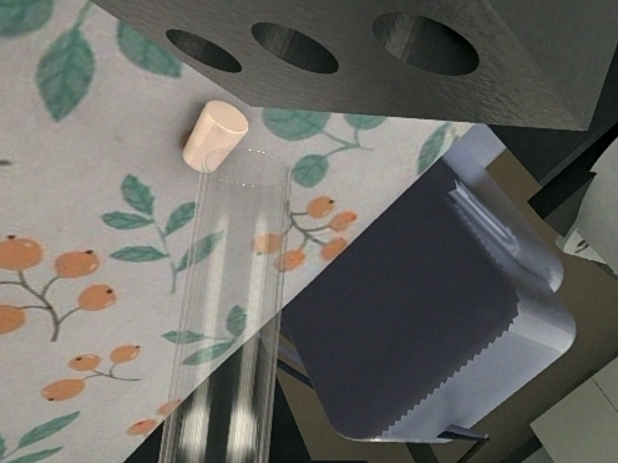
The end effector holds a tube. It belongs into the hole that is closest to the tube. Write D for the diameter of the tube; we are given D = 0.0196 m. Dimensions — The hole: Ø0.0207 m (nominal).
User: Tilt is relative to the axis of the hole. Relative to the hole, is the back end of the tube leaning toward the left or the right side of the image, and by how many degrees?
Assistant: Toward the right side, 14.9 degrees
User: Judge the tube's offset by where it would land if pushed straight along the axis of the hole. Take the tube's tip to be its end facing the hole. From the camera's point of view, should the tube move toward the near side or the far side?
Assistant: Toward the near side.
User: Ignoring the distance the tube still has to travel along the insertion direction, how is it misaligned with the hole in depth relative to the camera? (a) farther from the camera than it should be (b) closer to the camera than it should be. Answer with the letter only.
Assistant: a
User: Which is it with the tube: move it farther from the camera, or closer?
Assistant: Move it closer to the camera, 3 mm.
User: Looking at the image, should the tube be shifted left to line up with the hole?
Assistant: Yes
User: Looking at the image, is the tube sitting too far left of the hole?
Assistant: No
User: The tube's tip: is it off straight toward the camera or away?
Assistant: Away, by 16.4°.
